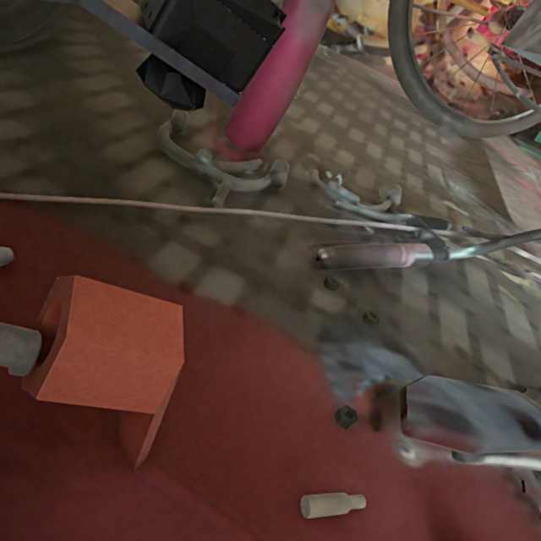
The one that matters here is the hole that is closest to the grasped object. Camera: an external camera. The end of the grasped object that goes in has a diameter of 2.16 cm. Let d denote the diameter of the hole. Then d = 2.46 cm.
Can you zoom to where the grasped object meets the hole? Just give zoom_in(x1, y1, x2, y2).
zoom_in(0, 280, 170, 450)
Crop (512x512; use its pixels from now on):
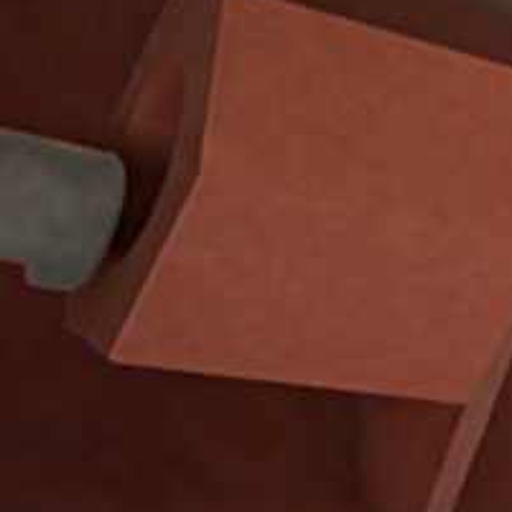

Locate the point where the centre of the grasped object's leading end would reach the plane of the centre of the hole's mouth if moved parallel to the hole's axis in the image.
(105, 224)

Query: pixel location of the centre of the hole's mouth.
(141, 159)

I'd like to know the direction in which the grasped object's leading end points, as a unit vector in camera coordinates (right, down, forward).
[0.73, 0.32, 0.60]

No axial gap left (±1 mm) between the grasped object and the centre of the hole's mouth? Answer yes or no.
yes

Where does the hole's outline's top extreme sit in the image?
(173, 57)

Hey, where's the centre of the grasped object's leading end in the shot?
(99, 223)

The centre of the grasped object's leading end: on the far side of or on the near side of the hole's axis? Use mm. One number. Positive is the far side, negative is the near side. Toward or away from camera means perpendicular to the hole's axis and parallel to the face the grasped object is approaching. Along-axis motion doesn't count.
7.0

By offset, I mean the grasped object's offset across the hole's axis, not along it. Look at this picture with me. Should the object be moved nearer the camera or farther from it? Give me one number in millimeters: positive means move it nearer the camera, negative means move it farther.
+7.0 mm

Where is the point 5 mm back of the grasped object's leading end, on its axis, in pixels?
(54, 214)

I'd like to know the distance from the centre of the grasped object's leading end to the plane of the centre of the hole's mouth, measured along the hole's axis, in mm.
0.7
